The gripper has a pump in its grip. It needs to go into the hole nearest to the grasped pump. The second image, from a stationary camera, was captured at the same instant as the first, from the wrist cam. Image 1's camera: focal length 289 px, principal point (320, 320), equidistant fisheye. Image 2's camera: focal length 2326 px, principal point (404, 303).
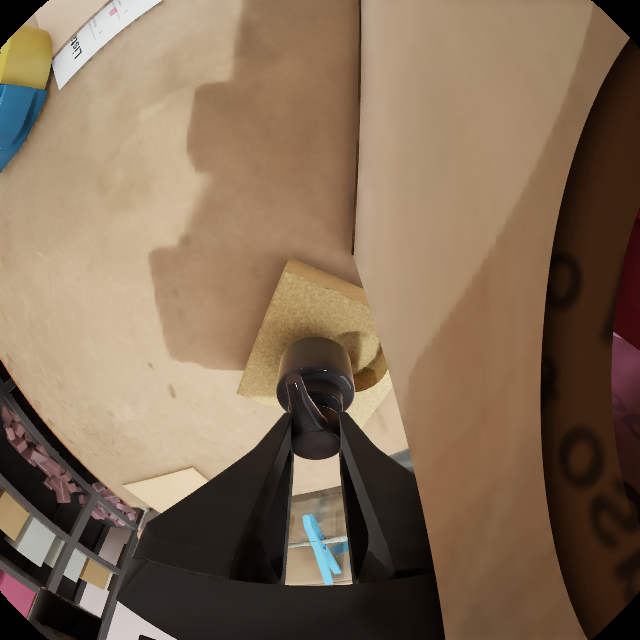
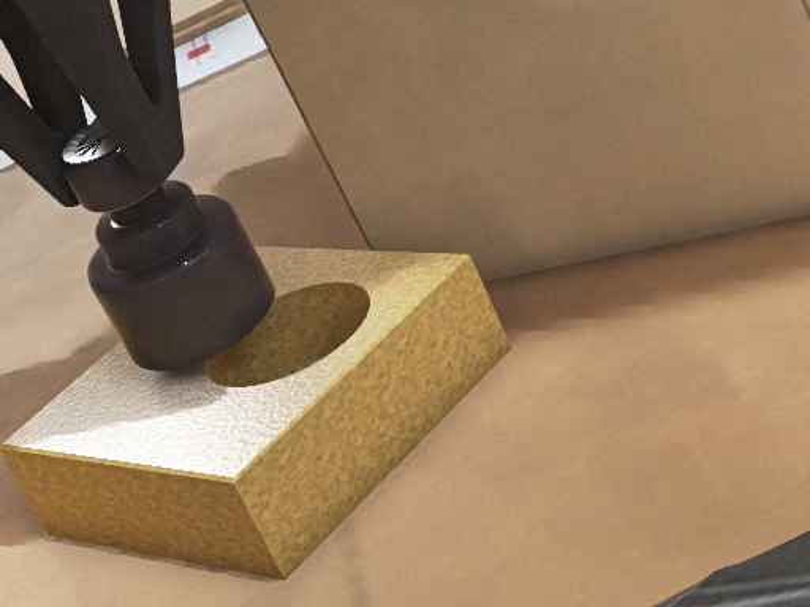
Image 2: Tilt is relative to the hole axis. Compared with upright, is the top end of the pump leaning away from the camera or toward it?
toward
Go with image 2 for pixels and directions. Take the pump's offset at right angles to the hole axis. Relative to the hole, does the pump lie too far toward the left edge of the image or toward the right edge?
It lies too far toward the left edge.
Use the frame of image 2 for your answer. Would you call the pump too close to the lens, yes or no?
No
